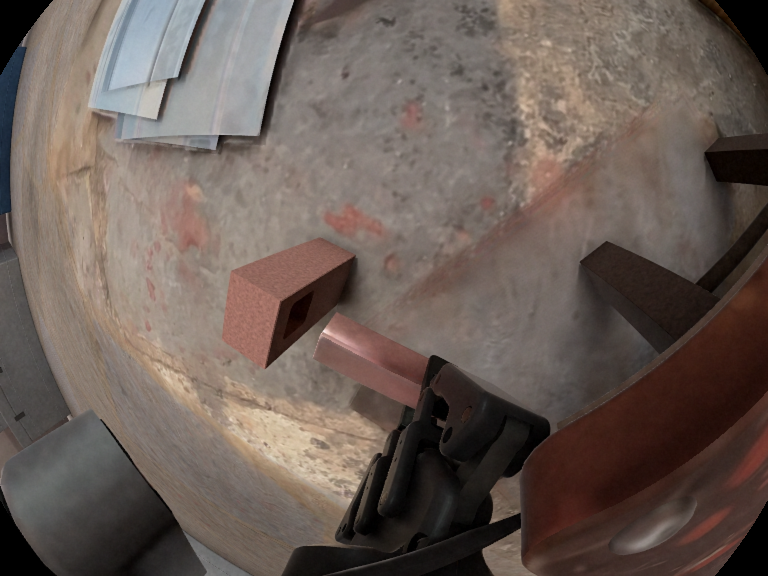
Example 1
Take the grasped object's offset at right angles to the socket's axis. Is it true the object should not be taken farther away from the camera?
Yes

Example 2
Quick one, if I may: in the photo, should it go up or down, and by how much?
Up, 3 mm

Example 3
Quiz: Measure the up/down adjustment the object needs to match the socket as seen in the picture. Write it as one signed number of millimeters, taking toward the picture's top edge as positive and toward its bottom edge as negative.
+3 mm

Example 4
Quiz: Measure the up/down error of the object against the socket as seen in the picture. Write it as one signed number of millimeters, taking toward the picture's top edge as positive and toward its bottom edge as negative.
-3 mm

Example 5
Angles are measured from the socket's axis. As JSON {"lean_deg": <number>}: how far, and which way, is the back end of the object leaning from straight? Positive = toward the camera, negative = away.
{"lean_deg": -4}

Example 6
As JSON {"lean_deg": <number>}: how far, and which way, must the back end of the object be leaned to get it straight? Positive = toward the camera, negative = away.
{"lean_deg": 4}

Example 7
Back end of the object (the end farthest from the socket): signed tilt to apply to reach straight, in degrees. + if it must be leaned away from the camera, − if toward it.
-4°
